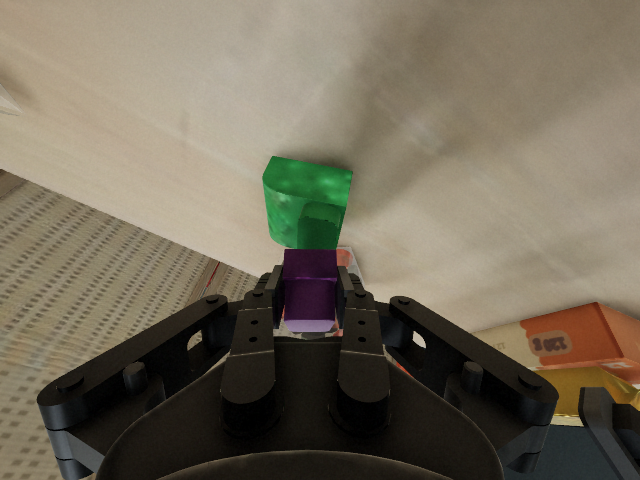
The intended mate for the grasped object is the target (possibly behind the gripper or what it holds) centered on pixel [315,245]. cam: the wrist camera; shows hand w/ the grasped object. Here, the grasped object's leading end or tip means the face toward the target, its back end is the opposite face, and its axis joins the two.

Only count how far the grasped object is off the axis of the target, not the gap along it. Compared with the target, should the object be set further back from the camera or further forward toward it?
Further forward
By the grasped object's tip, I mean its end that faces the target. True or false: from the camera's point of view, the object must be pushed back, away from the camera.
False
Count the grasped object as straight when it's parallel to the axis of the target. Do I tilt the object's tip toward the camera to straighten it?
No.
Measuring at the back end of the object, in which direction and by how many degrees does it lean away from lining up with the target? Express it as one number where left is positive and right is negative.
-12.8°
